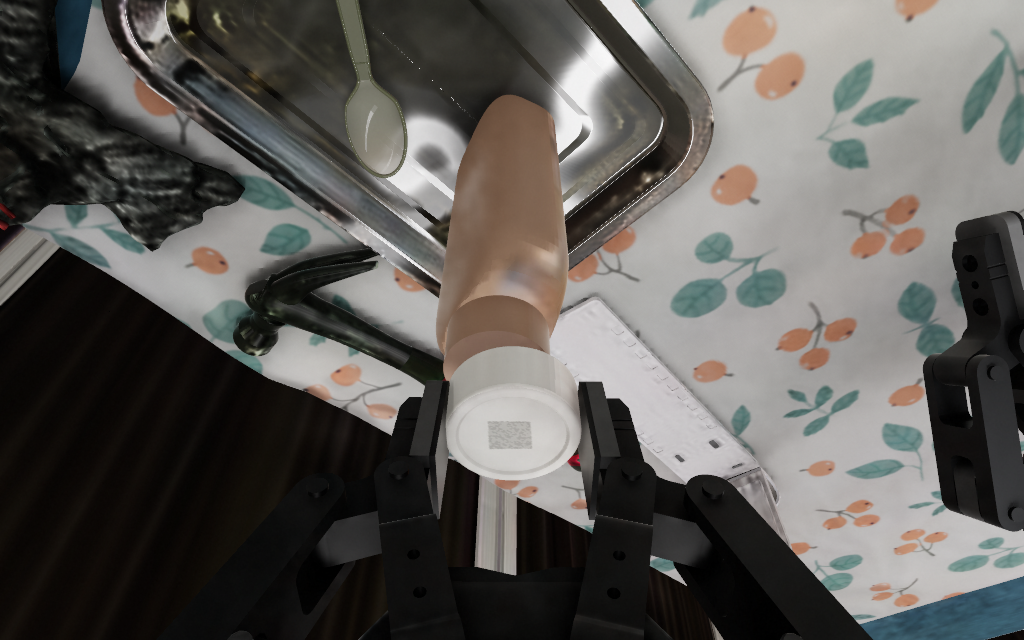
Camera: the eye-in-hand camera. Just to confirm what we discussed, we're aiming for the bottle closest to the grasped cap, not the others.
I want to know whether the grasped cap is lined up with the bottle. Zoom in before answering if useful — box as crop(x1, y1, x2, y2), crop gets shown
crop(380, 260, 620, 500)
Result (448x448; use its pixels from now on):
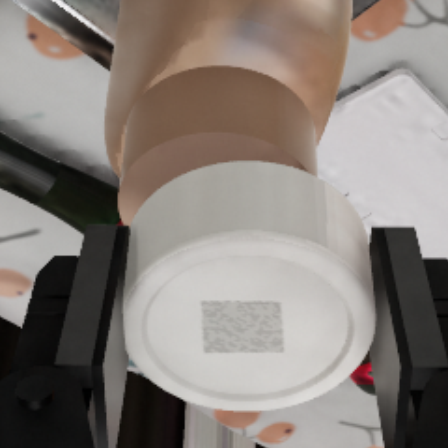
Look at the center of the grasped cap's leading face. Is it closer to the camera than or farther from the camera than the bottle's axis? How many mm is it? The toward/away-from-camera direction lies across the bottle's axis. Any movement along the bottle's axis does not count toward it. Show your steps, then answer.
Leading end at (247, 253), bottle at (218, 207)
Gap along the axis ≈ 14.4 mm
Pushed straight on, it lands at (247, 193)
Its miss has a component of 14.9 px closer to the camera
Scale that way ≈ 3.87 px/mm
Offset = 14.9 / 3.87 = 3.9 mm
Answer: 3.9 mm closer
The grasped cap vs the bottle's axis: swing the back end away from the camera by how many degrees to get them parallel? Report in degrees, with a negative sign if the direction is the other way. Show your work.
If it were straight, the grasped cap would be seen about 48° from end-on
It's seen about 44° from end-on
Its back end leans 48 - 44 = 4° closer to the camera, so its leading end points farther from the camera
Answer: 4
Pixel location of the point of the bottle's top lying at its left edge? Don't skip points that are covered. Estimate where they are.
(116, 205)
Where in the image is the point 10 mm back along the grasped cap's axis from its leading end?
(247, 295)
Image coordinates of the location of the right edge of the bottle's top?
(321, 209)
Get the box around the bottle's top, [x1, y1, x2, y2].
[118, 133, 319, 273]
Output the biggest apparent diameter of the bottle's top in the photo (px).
201
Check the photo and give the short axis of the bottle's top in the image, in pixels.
140
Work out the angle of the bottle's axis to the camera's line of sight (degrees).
46
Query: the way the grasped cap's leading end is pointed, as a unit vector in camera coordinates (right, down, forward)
[0.00, -0.60, 0.80]
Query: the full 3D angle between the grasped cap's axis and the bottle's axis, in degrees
5
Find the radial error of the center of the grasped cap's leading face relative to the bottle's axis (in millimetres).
6.4
